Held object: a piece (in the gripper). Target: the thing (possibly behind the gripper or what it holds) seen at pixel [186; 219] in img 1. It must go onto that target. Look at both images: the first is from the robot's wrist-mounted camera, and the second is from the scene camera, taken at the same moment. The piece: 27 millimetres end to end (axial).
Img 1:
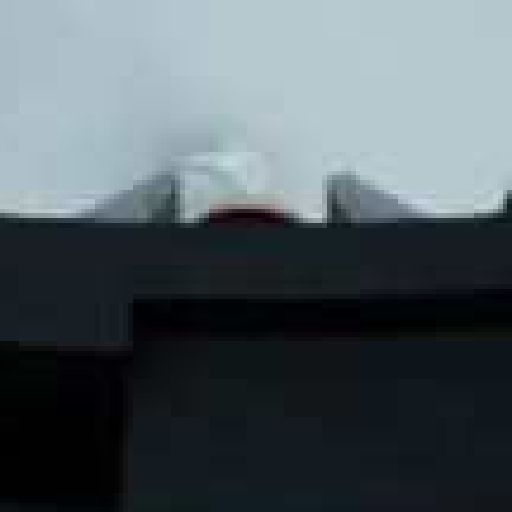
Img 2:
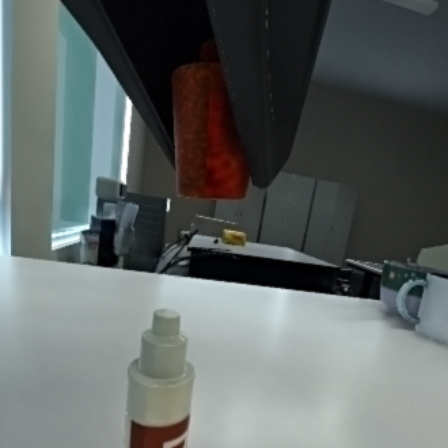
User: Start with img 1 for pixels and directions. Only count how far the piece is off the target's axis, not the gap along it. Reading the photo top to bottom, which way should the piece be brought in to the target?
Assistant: Toward the top

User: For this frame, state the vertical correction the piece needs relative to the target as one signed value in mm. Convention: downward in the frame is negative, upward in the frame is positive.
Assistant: +0.8 mm

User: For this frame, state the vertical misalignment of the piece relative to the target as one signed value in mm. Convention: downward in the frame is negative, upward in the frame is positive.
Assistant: -0.8 mm

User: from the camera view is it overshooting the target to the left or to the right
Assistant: to the right

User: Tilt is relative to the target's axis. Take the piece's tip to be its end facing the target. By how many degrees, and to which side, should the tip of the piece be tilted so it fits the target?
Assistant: 3° to the left

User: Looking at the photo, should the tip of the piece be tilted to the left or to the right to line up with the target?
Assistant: To the left.

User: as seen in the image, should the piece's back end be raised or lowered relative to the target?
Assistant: it should be raised.

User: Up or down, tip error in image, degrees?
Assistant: Up 8°

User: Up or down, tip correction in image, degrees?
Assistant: Down 8°
